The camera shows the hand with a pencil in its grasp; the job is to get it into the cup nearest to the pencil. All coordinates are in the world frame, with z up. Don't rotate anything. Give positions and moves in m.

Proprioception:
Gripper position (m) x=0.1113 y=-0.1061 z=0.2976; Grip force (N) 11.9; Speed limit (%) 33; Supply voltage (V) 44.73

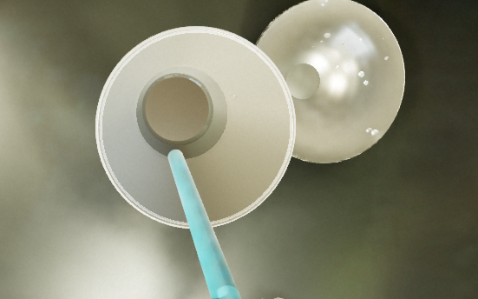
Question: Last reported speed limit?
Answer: 33%

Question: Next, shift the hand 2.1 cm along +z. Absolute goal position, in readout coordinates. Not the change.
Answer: x=0.1113 y=-0.1061 z=0.3186
